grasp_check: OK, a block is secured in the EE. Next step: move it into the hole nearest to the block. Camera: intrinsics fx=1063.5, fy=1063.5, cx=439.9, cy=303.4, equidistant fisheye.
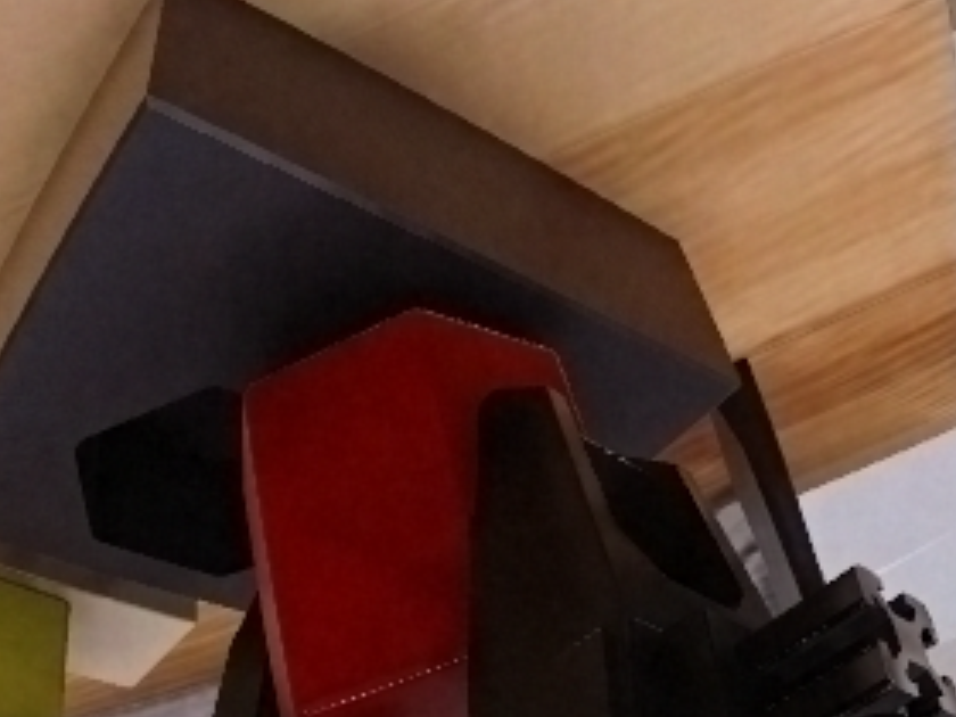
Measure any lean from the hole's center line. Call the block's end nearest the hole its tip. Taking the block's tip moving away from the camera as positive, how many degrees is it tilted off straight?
-6°

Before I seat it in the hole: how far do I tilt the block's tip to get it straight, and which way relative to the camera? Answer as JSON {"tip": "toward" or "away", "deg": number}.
{"tip": "away", "deg": 6}

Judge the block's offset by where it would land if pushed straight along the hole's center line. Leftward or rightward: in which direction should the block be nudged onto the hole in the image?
Leftward

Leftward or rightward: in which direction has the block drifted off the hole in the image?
Rightward

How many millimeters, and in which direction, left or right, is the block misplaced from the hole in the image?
23.8 mm, right

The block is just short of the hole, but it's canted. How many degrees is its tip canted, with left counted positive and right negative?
+7°

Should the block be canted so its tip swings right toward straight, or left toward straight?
Right

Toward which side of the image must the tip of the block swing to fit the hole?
Right

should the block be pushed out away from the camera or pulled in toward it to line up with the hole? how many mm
pushed out away from the camera, 21.9 mm

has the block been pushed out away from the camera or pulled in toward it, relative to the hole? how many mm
pulled in toward the camera, 21.9 mm

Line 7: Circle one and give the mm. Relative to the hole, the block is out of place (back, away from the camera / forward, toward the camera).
Forward, toward the camera, 21.9 mm
